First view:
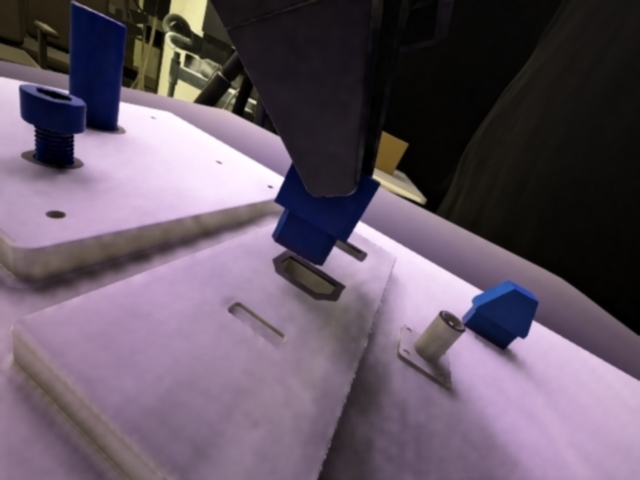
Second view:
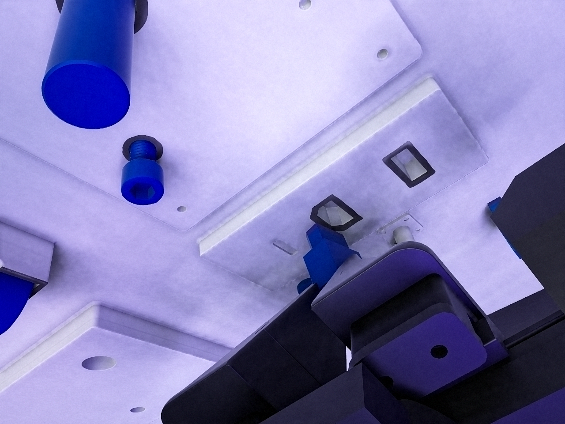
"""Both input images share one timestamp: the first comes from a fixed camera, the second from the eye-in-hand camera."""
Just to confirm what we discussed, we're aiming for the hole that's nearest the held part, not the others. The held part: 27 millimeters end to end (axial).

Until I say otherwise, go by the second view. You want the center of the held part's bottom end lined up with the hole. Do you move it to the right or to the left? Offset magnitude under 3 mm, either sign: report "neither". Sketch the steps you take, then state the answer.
Leading end at x=323, y=235, hole at x=334, y=216
Gap along the axis ≈ 9.2 mm
Pushed straight in, it lands at x=318, y=217
Its miss has a component of 16.0 px to the left
Scale that way ≈ 2.39 px/mm
Offset = 16.0 / 2.39 = 6.7 mm
Answer: right
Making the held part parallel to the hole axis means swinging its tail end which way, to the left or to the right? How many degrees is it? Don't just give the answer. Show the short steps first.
Leading end at x=323, y=235
10 mm back along its center line: x=331, y=253
If it were straight, that would be at x=329, y=254
The difference has a component of 2.3 px to the right
At about 2.56 px/mm, that's 2.3 / 2.56 = 0.9 mm
Its tail end leans asin(0.9 / 10) = 5° that way, so its leading end points to the left
Answer: left, 5°
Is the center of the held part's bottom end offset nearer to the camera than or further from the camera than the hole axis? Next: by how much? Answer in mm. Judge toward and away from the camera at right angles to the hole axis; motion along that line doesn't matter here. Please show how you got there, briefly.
The second view: leading end at x=323, y=235, hole at x=334, y=216
The first view: leading end at x=298, y=249, hole at x=307, y=276
Let g be the gap along the axis, d the offset away from the second view's camera, and s the offset to the right in the second view
s ≈ -6.7 mm
In the second view it looks 5.9 mm out along the axis: 0.79 g + 0.62 d + 0.01 s = 5.9
In the first view it looks 5.7 mm out along the axis: 0.85 g - 0.31 d + 0.43 s = 5.7
Solving: g = 9.3 mm, d = -2.2 mm
Answer: nearer, 2.2 mm
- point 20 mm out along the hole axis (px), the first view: x=334, y=221
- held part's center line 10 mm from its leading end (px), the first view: x=314, y=219
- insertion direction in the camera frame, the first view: [-0.40, 0.82, 0.40]
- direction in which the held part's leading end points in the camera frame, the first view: [-0.46, 0.83, 0.33]
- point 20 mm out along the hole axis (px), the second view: x=346, y=254
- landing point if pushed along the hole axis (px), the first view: x=287, y=274
